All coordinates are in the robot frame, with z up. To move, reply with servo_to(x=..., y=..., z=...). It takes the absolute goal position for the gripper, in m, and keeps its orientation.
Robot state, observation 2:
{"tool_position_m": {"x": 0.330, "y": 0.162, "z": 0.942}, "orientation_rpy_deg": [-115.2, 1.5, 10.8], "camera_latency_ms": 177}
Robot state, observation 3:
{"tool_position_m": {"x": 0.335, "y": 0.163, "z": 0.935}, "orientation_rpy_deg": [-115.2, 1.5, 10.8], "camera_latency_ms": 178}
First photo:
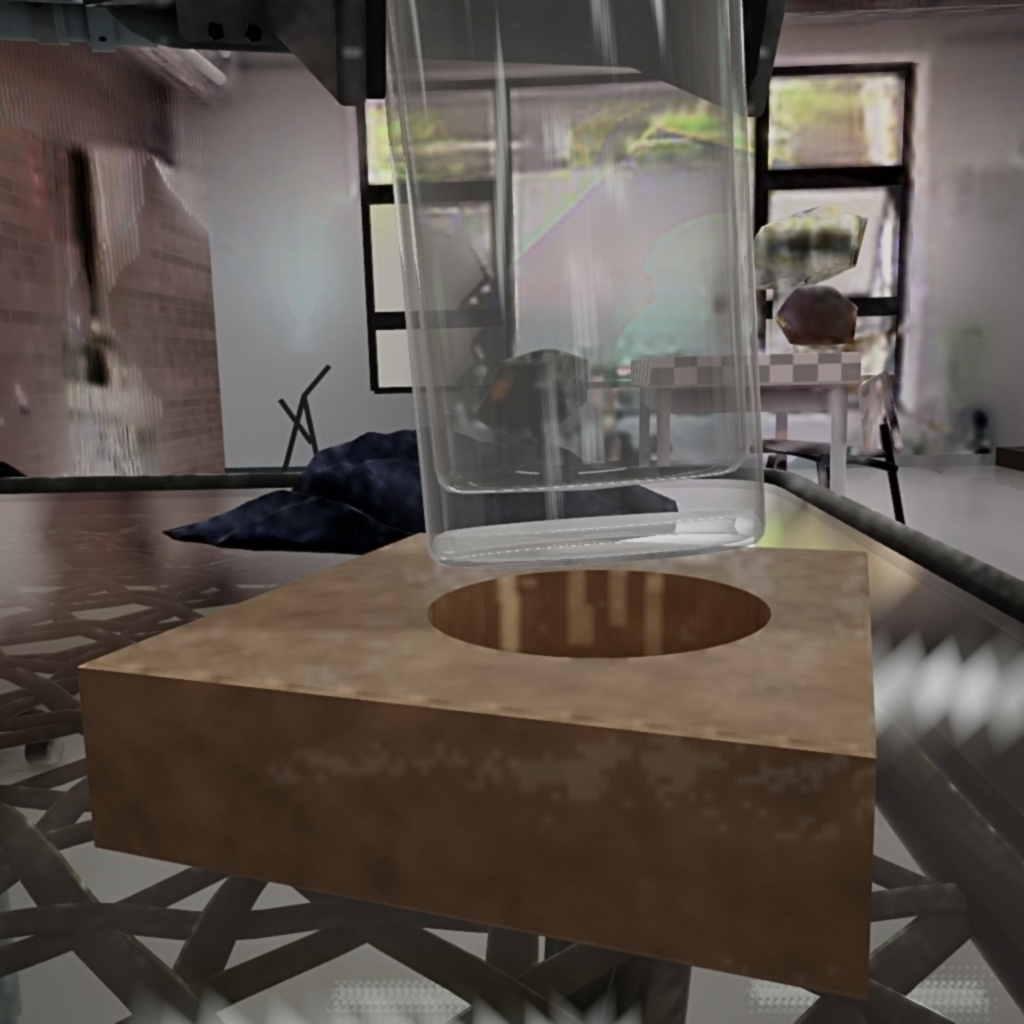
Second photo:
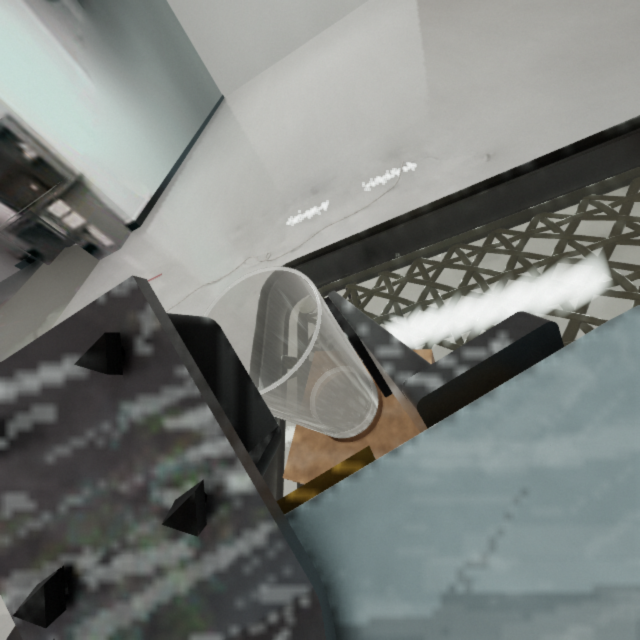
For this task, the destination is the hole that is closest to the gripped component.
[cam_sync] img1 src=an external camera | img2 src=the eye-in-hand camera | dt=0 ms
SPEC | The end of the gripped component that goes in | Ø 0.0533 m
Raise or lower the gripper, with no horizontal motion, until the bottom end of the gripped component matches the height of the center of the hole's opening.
servo_to(x=0.335, y=0.163, z=0.926)
